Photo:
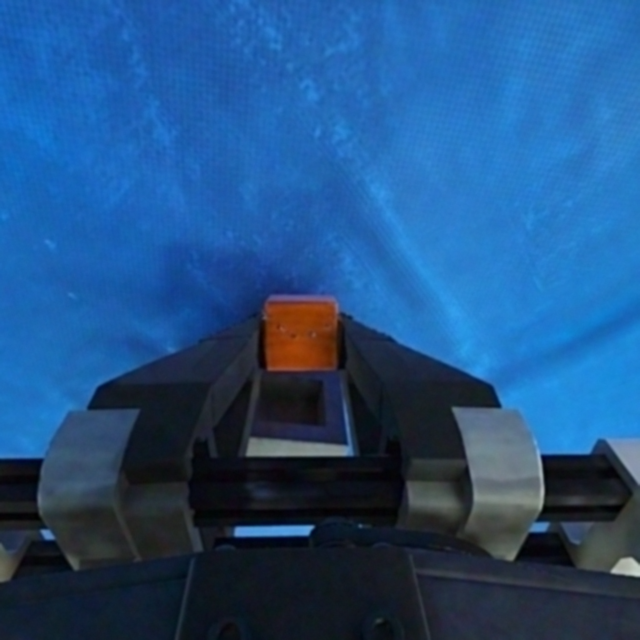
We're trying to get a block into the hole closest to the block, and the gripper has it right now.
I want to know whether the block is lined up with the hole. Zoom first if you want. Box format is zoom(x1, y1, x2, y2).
zoom(180, 270, 420, 510)
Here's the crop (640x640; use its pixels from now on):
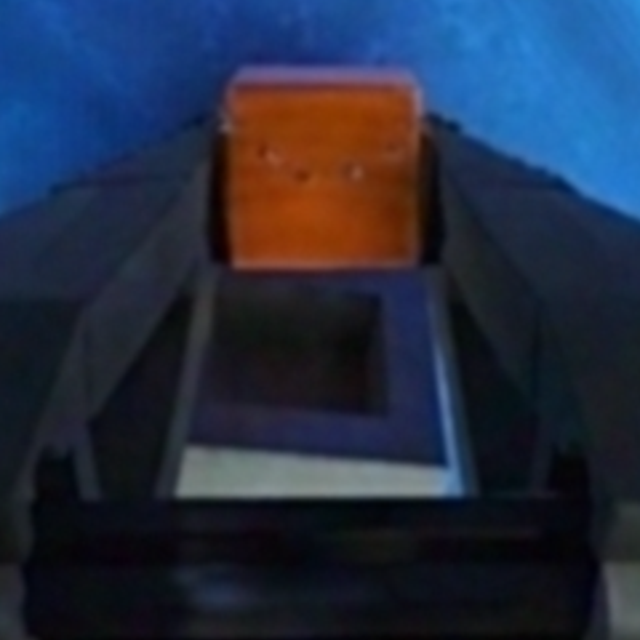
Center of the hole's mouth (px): (300, 343)
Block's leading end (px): (322, 245)
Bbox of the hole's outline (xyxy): [206, 276, 390, 418]
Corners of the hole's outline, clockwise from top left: (219, 276), (382, 294), (390, 418), (206, 401)
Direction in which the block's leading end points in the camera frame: [-0.01, 0.99, 0.15]
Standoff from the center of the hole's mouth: 20.1 mm
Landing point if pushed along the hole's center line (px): (302, 344)
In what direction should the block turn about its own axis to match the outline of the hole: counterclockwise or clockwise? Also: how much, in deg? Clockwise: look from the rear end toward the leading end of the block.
Counterclockwise, 2.6 degrees
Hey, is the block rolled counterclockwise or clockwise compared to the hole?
Clockwise
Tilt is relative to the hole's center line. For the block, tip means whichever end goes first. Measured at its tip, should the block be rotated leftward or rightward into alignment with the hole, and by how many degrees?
Leftward, 11.5°
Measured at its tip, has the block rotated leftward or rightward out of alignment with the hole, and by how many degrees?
Rightward, 11.5°
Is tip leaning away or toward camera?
toward
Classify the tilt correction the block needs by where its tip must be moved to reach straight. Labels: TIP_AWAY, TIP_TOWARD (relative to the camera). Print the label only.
TIP_AWAY
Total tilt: 27.2 degrees
